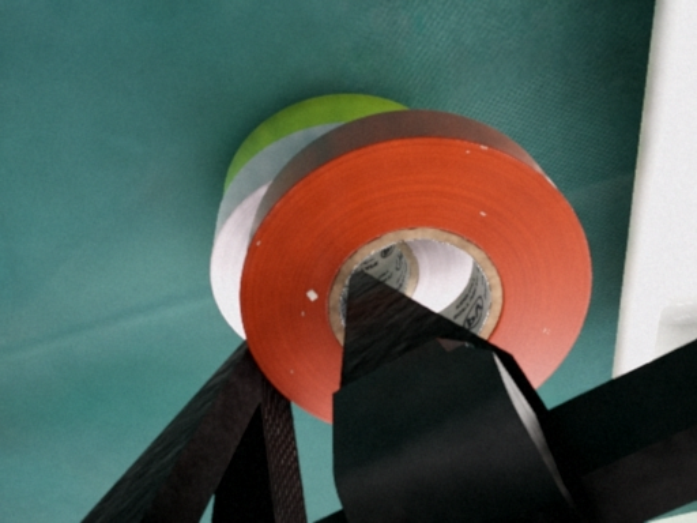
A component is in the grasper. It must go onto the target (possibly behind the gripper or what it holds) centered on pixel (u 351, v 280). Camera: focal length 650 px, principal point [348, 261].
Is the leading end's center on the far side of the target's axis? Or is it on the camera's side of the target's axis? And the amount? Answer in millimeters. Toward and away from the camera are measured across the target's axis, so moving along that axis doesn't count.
16.0 mm to the camera's side
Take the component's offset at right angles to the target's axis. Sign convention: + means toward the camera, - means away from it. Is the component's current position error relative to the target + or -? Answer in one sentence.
The error is +.
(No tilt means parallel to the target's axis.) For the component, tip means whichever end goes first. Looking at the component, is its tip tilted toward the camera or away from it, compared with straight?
away
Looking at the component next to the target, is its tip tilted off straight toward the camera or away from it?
Its tip is tilted off away from the camera.
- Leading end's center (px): [405, 263]
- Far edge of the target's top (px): [368, 371]
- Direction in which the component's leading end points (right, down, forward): [-0.03, -0.48, 0.87]
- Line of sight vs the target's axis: 41°
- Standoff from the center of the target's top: 15.5 mm
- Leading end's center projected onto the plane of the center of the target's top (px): [397, 225]
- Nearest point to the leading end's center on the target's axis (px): [355, 319]
